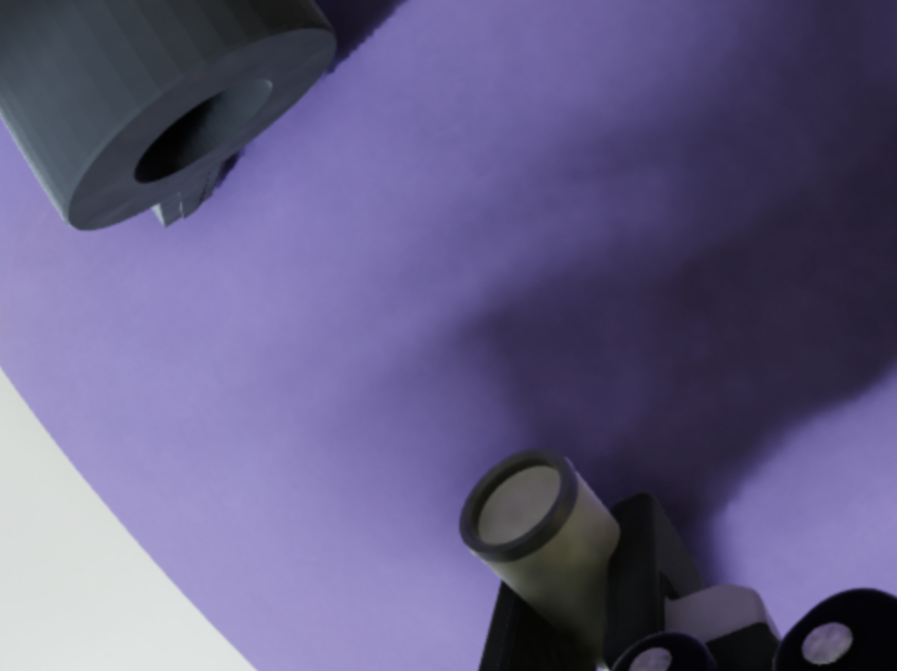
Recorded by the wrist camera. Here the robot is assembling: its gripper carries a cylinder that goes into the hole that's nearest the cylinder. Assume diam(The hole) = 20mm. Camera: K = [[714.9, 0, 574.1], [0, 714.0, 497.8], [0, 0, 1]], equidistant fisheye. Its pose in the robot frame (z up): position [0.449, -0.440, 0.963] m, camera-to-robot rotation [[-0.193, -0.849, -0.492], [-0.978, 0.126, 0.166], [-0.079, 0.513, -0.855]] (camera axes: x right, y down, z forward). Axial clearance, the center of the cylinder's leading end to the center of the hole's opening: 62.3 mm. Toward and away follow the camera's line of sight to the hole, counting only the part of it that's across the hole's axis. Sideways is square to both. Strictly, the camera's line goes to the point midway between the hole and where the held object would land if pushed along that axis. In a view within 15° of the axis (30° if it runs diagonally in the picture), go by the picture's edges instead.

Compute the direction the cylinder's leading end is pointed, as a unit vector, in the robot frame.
[0.91, 0.30, 0.28]
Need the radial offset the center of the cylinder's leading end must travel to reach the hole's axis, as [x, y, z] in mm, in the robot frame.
[-1.6, 4.3, 2.7]
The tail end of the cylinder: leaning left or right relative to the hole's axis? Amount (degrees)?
right, 6 degrees
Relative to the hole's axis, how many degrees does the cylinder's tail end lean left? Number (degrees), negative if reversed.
-6
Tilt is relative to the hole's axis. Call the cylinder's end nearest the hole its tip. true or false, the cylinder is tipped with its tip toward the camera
true
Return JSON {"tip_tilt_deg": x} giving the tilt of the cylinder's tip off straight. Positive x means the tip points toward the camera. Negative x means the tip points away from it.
{"tip_tilt_deg": 15}
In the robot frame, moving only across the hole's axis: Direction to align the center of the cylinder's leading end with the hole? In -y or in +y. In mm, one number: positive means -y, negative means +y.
-4
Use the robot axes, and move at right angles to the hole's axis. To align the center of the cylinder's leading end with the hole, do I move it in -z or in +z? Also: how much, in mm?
+z, 3 mm
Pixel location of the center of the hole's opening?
(203,131)
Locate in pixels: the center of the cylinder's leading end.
(511,497)
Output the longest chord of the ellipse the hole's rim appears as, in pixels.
166 px
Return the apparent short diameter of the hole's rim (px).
45 px
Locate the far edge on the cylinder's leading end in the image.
(487,469)
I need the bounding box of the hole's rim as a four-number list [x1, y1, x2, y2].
[133, 79, 271, 183]
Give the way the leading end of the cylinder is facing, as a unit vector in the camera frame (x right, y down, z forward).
[-0.49, -0.59, -0.64]
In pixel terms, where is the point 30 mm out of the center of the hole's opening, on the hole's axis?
(335,323)
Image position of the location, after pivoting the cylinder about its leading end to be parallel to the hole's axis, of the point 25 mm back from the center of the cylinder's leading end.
(603,622)
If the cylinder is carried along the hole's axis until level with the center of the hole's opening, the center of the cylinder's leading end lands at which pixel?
(240,106)
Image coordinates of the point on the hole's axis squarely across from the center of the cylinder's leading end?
(480,521)
